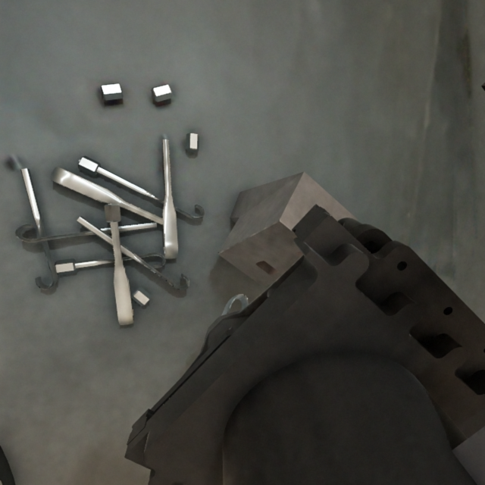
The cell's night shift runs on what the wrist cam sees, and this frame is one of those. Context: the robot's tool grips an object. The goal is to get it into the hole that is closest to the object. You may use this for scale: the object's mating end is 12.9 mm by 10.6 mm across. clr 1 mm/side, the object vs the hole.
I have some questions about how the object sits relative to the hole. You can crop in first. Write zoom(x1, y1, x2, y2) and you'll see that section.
zoom(200, 230, 300, 330)
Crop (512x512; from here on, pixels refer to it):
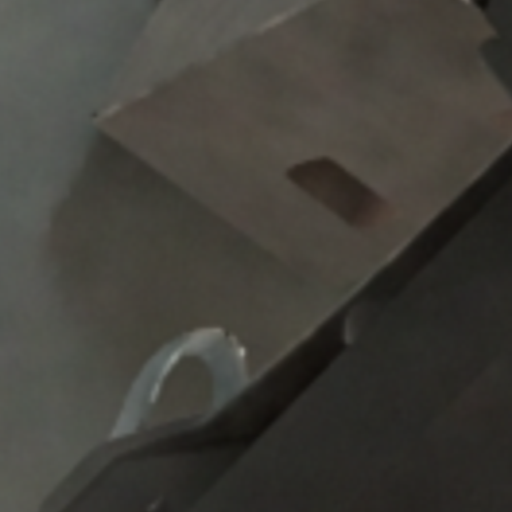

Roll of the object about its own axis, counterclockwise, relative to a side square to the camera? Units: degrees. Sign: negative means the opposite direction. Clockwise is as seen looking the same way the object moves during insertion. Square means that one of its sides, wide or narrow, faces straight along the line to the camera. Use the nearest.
-12.5

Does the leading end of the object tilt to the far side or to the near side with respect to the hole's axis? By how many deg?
Far side, 2.8°

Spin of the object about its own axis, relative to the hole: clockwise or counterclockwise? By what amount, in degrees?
Counterclockwise, 9.3°

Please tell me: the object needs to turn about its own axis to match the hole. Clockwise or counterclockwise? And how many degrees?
Clockwise, 9.3°

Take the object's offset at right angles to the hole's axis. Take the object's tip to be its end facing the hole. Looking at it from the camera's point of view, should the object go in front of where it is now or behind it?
front

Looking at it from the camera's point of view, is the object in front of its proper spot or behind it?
behind
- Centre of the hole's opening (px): [342, 194]
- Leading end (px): [217, 339]
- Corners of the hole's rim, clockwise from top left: [278, 171], [325, 154], [409, 217], [358, 231]
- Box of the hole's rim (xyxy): [278, 154, 409, 231]
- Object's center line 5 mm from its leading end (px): [201, 372]
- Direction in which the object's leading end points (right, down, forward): [0.43, -0.75, 0.50]
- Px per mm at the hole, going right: 7.3
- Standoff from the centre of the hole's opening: 25.5 mm
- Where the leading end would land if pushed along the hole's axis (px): [297, 182]
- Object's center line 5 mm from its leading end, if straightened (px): [201, 372]
